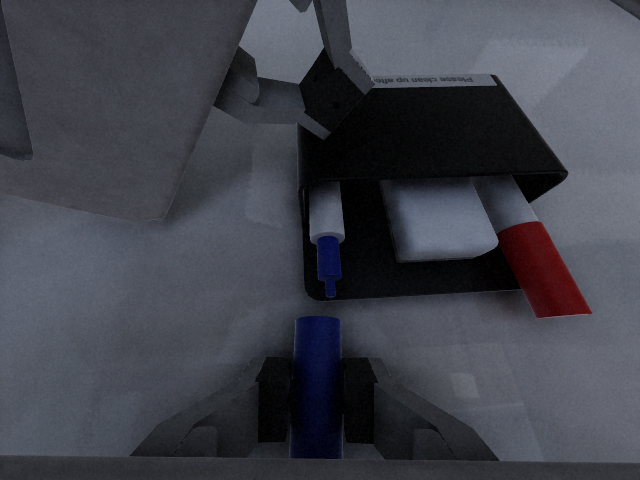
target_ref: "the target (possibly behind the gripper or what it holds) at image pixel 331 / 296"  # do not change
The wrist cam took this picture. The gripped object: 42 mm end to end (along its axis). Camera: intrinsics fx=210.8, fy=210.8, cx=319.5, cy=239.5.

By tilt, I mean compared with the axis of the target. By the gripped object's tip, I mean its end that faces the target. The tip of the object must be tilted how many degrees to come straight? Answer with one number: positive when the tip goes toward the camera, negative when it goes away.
+7°
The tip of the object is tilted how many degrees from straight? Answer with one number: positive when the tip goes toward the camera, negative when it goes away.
-7°
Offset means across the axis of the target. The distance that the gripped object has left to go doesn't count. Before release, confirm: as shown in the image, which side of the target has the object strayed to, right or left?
Left
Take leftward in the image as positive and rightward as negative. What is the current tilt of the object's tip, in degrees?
-4°
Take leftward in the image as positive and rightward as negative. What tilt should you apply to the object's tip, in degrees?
4°
